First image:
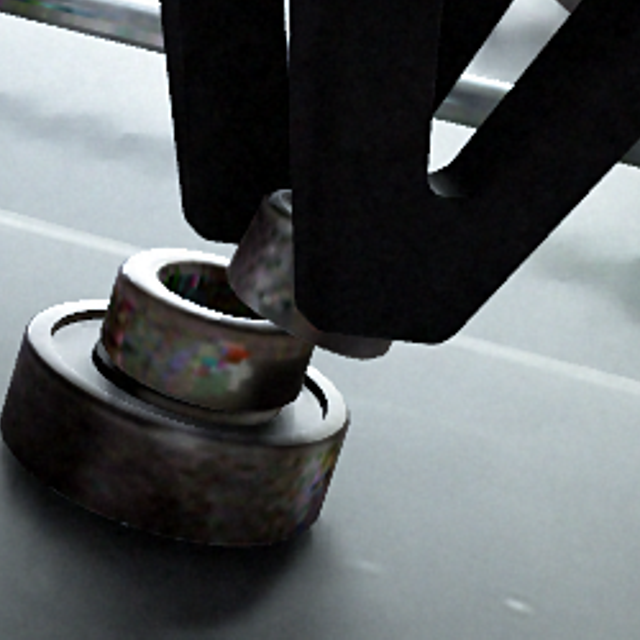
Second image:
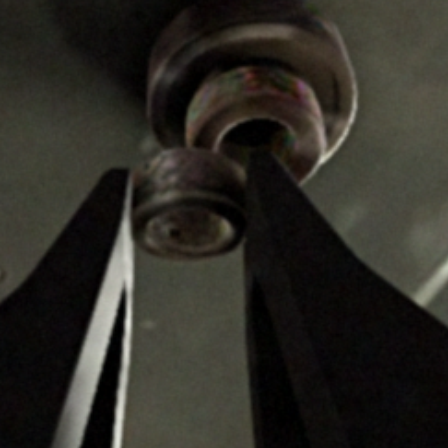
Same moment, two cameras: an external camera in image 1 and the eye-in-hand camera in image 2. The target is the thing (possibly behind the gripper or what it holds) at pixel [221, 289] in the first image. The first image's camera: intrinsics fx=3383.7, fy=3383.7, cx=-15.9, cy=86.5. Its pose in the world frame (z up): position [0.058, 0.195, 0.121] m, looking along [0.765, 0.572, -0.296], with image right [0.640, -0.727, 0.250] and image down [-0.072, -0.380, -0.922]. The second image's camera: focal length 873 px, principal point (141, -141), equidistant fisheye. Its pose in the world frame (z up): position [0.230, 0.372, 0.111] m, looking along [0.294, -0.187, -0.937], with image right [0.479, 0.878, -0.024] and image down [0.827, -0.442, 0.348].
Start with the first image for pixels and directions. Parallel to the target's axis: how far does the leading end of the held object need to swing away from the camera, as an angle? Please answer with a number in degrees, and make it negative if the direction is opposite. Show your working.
If it were straight, the held object would be seen about 71° from end-on
It's seen about 76° from end-on
Its tail end leans 76 - 71 = 5° away from the camera, so its leading end points toward the camera
Answer: 5
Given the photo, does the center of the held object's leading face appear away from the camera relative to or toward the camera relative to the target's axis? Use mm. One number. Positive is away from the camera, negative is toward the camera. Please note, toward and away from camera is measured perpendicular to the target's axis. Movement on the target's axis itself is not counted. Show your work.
The first image: leading end at (302, 318), target at (221, 289)
The second image: leading end at (188, 180), target at (257, 152)
Let g be the gap along the axis, d the offset away from the first image's camera, and s the offset to the right in the first image
s ≈ 7.6 mm
In the first image it looks -0.3 mm out along the axis: 0.94 g + 0.33 d = -0.3
In the second image it looks -9.8 mm across the axis (right is positive): 0.76 d - 0.65 s = -9.8
Solving: g = 1.9 mm, d = -6.4 mm
Answer: -6.4
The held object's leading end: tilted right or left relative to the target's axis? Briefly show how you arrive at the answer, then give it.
Leading end at (302, 318)
10 mm back along its center line: (354, 219)
If it were straight, that would be at (334, 214)
The difference has a component of 20.6 px right
At about 11.52 px/mm, that's 20.6 / 11.52 = 1.8 mm
Its tail end leans asin(1.8 / 10) = 10° that way, so its leading end points left
Answer: Left
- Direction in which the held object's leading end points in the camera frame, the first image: [-0.43, 0.88, 0.22]
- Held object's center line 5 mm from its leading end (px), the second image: (188, 210)
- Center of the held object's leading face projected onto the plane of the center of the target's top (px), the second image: (188, 171)
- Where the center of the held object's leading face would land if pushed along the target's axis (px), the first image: (296, 337)
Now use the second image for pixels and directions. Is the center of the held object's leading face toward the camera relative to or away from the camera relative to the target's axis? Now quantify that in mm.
Away, 2.3 mm
